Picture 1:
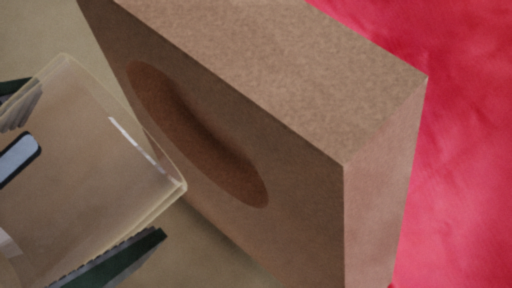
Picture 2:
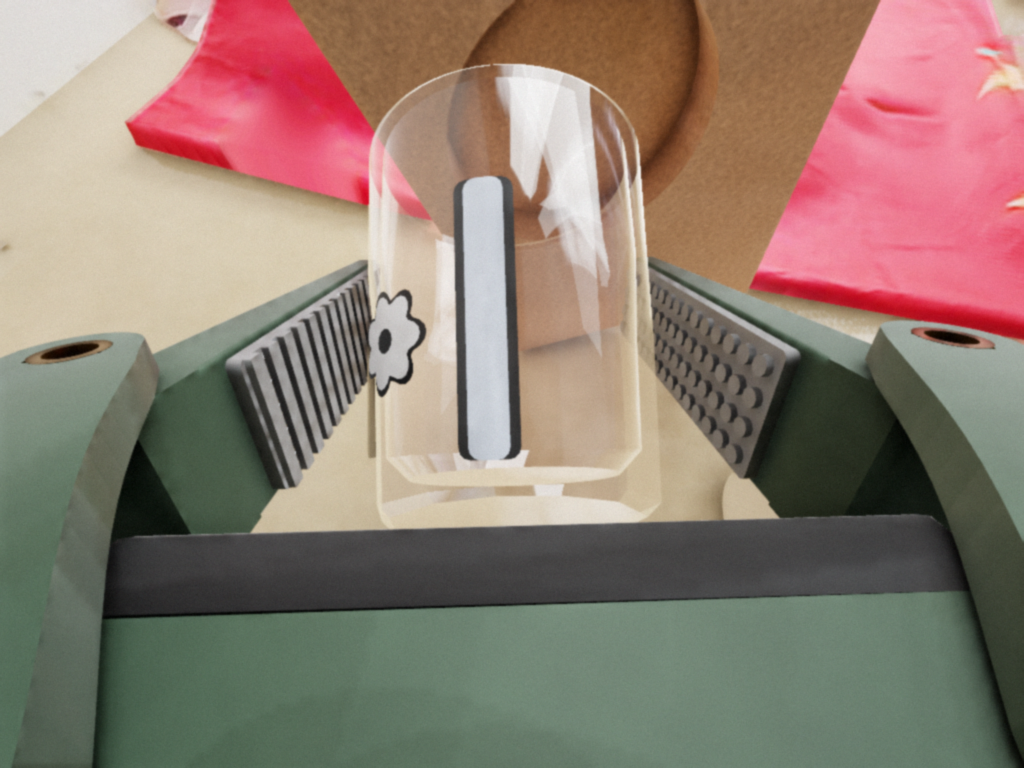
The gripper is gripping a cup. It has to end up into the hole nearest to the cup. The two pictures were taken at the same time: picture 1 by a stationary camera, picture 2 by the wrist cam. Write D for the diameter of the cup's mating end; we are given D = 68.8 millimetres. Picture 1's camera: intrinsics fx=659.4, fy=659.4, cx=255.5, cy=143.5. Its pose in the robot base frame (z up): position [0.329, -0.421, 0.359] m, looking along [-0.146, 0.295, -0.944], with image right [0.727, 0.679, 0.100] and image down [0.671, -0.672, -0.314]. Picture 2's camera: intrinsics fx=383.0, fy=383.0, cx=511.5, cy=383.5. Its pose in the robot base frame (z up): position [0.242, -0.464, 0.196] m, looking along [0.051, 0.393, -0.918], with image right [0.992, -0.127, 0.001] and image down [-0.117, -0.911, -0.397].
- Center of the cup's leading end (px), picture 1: (127, 120)
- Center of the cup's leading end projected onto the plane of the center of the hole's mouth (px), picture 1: (153, 97)
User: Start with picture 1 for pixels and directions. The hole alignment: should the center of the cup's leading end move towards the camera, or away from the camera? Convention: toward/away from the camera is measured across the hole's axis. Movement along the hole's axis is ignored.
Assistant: Towards
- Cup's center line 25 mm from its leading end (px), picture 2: (508, 272)
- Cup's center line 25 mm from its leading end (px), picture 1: (77, 164)
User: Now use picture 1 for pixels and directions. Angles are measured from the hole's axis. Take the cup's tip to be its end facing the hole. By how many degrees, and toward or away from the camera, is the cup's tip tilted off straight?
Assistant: 16 degrees, toward the camera.
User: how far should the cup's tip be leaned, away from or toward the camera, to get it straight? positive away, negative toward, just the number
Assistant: +16°
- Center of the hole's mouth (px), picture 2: (578, 144)
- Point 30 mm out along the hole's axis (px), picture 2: (600, 222)
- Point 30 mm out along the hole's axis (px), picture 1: (137, 192)
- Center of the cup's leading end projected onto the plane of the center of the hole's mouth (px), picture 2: (499, 152)
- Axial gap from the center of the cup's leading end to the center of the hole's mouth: 13.2 mm
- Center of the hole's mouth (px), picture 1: (195, 137)
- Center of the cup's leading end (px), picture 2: (505, 184)
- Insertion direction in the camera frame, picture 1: [0.68, -0.67, 0.29]
